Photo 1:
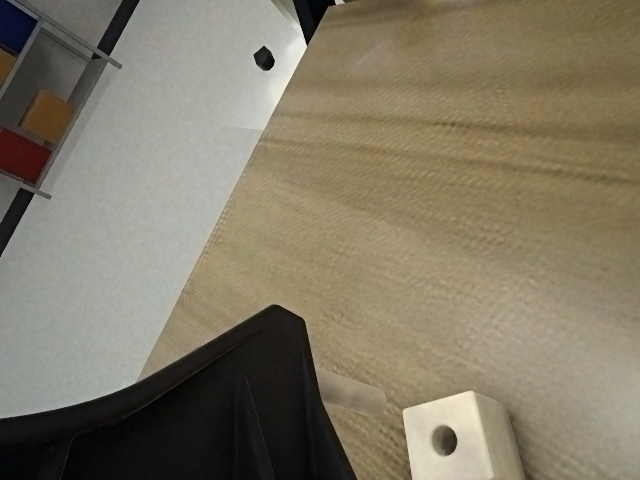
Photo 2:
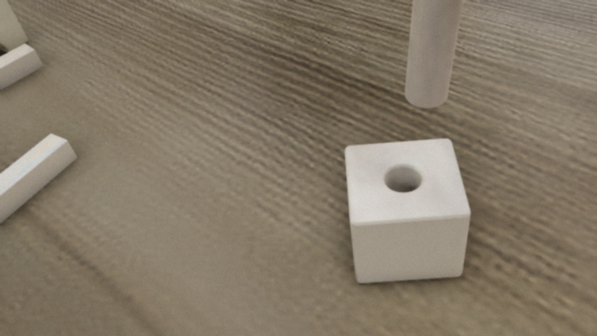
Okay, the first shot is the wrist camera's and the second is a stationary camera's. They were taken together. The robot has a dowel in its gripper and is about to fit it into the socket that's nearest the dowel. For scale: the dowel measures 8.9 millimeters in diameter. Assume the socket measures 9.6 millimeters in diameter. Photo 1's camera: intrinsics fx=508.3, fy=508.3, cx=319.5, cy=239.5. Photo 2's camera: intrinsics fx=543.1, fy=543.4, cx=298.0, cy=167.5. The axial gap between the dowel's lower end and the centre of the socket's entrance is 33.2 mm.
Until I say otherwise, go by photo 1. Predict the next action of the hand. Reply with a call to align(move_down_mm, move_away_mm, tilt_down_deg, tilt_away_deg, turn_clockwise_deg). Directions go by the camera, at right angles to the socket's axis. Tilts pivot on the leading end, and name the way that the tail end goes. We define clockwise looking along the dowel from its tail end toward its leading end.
align(5.9, -6.7, 1, -4, 0)
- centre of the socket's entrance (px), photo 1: (442, 440)
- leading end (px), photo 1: (376, 402)
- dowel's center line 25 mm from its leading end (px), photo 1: (321, 385)
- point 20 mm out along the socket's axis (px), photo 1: (412, 432)
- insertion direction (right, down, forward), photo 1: [0.66, 0.38, 0.65]
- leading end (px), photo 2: (425, 95)
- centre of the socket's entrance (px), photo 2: (402, 176)
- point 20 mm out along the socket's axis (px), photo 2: (403, 119)
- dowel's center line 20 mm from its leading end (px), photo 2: (436, 12)
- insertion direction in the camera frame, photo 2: [0.13, 0.70, 0.70]
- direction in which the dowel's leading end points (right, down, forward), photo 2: [0.07, 0.68, 0.73]
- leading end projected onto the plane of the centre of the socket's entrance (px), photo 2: (421, 198)
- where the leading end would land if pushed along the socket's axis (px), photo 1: (429, 418)
